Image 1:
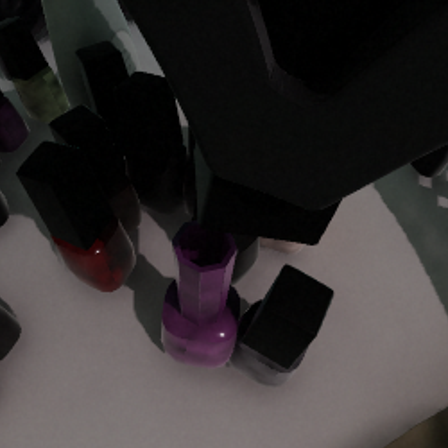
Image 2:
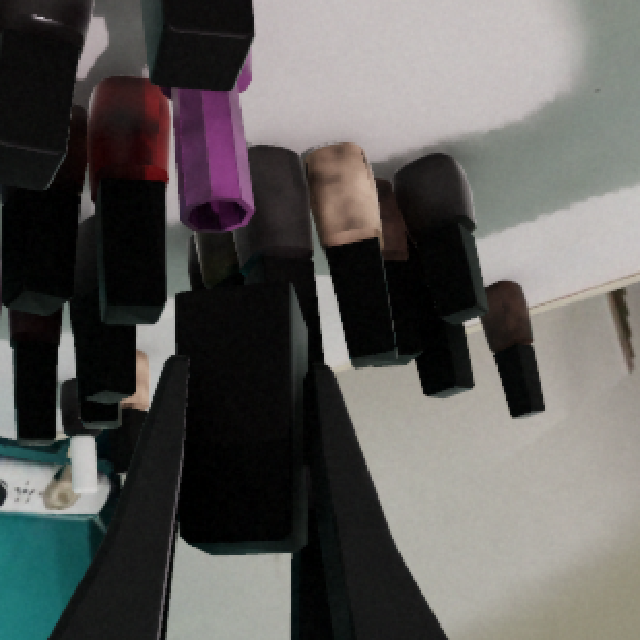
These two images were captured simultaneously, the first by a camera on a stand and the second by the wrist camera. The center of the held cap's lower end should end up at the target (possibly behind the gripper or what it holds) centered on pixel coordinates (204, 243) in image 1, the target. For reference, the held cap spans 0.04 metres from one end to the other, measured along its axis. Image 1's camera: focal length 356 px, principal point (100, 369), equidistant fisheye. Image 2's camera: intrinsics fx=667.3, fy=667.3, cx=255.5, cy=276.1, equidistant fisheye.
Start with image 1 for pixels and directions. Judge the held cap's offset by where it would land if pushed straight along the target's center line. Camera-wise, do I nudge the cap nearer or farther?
farther
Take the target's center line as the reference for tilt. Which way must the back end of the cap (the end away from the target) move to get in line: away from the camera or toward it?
Toward it
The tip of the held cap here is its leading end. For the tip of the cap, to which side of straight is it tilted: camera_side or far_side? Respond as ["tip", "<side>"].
["tip", "camera_side"]
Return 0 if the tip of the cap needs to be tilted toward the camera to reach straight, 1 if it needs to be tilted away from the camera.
1
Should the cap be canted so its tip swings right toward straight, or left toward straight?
Right
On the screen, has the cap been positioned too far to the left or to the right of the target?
It has been positioned too far to the right.
